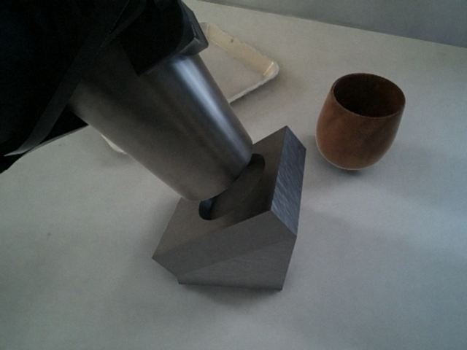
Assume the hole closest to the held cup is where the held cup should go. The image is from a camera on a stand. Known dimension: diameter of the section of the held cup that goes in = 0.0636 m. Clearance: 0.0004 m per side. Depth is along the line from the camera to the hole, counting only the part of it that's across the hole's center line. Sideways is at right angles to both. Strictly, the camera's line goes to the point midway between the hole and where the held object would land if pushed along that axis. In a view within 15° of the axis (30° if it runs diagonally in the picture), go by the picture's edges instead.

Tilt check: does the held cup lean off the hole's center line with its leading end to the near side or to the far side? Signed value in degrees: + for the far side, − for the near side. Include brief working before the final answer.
If it were straight, the held cup would be seen about 70° from end-on
It's seen about 60° from end-on
Its back end leans 70 - 60 = 10° to the near side, so its leading end points to the far side
So: 10
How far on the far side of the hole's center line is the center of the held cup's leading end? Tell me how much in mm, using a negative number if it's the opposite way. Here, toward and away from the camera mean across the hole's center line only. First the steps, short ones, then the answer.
Leading end at (216, 166), hole at (230, 185)
Gap along the axis ≈ 21.6 mm
Pushed straight in, it lands at (235, 186)
Its miss has a component of 4.8 px to the near side
Scale that way ≈ 0.56 px/mm
Offset = 4.8 / 0.56 = 8.6 mm
So: -8.6
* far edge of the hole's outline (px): (219, 174)
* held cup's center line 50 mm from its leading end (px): (169, 114)
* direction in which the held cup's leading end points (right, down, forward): [0.55, 0.63, 0.55]
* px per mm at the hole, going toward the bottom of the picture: 1.3
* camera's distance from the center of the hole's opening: 24.9 cm
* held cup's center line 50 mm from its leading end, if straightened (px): (163, 114)
